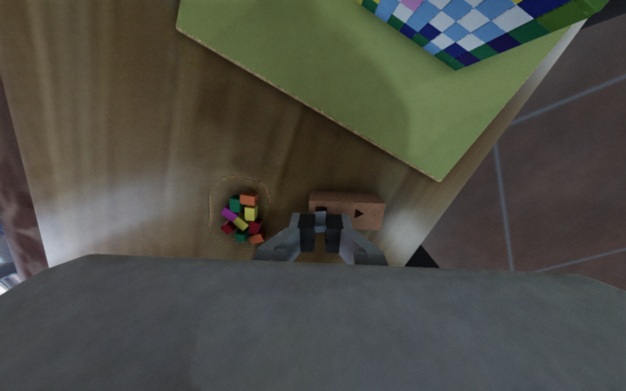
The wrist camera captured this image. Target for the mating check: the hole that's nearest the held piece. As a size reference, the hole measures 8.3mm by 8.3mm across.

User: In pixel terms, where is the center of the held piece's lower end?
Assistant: (320, 214)
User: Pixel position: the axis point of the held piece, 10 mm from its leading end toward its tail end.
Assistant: (320, 227)
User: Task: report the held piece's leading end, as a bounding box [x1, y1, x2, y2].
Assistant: [313, 210, 327, 218]
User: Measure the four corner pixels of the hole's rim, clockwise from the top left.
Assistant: (315, 206), (327, 206), (326, 217), (314, 217)
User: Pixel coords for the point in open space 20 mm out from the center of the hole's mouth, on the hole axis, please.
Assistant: (320, 227)
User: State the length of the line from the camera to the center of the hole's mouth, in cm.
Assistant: 12.6 cm
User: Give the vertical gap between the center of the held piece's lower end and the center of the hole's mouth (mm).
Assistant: 4.0 mm
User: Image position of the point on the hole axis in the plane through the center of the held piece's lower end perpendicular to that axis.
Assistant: (320, 214)
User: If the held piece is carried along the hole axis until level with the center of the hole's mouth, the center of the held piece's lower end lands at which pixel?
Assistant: (320, 212)
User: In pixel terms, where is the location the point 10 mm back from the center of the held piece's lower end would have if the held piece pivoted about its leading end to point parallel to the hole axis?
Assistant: (320, 222)
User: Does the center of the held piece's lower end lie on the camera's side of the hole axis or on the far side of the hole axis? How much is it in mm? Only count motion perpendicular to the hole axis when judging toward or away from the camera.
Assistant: 0.0 mm
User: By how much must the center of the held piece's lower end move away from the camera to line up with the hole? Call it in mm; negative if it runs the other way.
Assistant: 0.0
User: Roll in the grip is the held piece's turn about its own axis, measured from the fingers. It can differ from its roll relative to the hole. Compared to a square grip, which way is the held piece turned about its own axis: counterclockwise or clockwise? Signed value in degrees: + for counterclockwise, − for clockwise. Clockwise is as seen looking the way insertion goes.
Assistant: 11
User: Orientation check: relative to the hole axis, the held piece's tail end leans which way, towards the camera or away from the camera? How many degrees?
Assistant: Away, 24°
